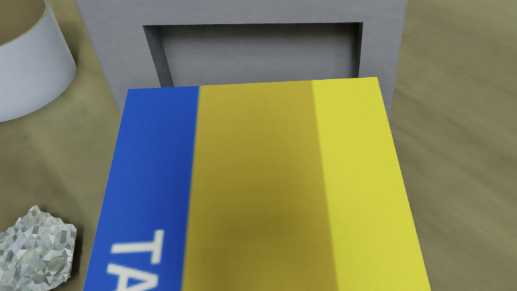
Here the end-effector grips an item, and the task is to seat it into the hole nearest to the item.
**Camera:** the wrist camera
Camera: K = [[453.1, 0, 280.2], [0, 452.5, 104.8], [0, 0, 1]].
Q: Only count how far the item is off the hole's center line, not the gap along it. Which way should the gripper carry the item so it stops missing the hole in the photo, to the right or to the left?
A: It should carry it to the left.
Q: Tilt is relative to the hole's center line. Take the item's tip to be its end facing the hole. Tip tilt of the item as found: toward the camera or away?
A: As found, the tip is tilted 6.7° toward the camera.
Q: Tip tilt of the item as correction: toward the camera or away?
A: As correction, the tip should be tilted 6.7° away from the camera.
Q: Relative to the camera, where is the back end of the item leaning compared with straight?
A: Away from the camera
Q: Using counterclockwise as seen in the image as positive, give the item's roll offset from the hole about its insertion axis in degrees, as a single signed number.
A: -1.8
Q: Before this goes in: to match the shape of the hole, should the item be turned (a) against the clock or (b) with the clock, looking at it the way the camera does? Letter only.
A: a
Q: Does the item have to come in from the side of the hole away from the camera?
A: Yes
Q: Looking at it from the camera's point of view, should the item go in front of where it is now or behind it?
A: front
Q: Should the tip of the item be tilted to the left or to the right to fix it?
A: The tip should be tilted to the right.
